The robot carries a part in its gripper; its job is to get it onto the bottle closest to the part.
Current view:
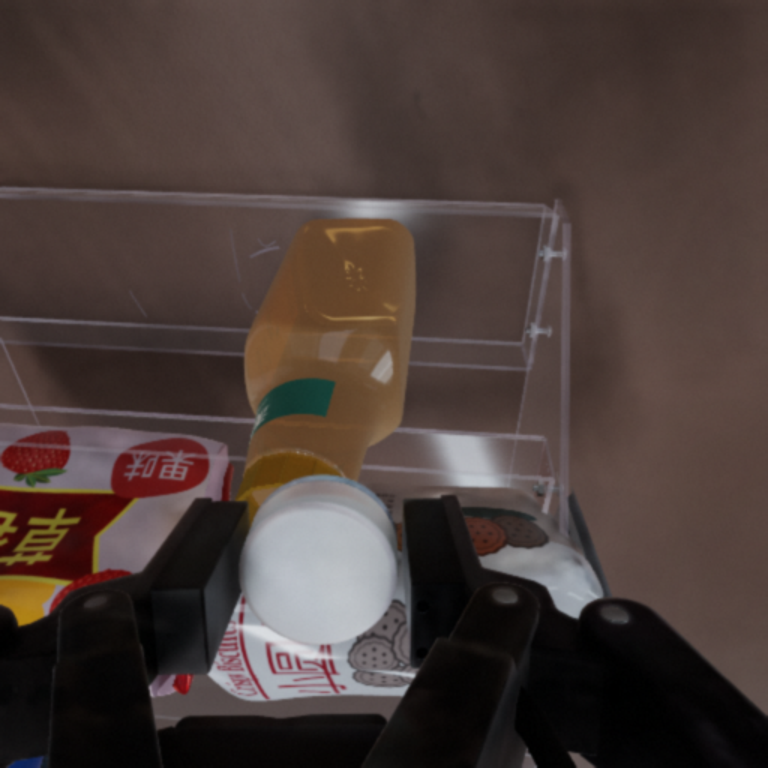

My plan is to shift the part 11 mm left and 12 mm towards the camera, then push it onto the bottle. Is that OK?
No. That move goes the wrong way. Tilt the part's back end 25 deg away from the camera, pivoting on its leading end. Shift the part 11 mm left and 12 mm away from the camera. Then slide it straight on.

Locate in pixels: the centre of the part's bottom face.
x=323, y=542

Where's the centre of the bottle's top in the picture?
x=287, y=522

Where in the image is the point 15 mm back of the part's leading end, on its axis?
x=318, y=573

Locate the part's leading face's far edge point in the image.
x=307, y=606

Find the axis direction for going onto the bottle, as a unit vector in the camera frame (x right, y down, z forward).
[0.09, -0.60, 0.79]

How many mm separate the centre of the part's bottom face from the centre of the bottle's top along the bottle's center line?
13 mm

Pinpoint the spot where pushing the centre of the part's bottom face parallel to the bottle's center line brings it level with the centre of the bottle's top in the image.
x=331, y=504
